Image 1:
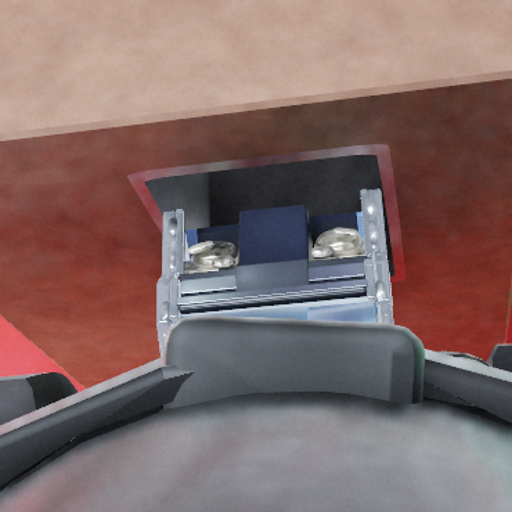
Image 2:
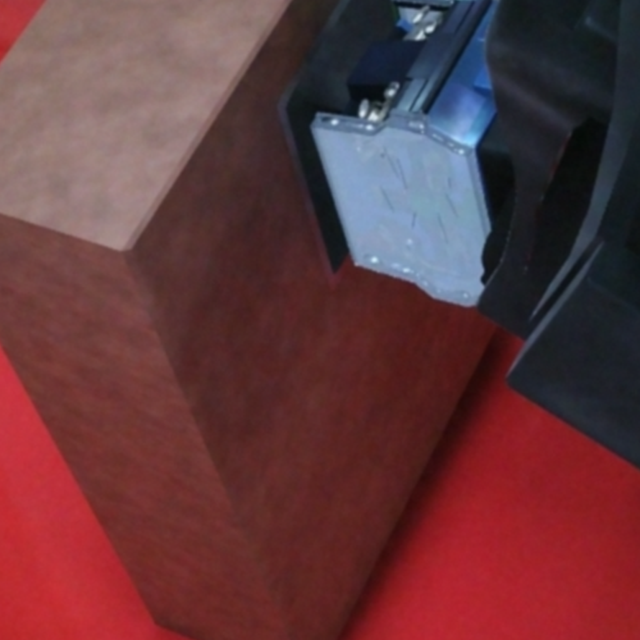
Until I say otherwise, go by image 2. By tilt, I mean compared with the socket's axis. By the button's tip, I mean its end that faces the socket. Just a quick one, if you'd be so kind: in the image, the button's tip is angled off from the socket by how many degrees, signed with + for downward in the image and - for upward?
+3°

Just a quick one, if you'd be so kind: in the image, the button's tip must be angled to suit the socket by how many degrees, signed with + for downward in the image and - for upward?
-3°

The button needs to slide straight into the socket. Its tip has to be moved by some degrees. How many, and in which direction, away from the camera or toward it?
2 degrees, toward the camera.

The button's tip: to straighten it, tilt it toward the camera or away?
Toward, by 2°.

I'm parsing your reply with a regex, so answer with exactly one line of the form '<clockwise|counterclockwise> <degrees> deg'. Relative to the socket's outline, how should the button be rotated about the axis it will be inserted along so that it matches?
counterclockwise 2 deg
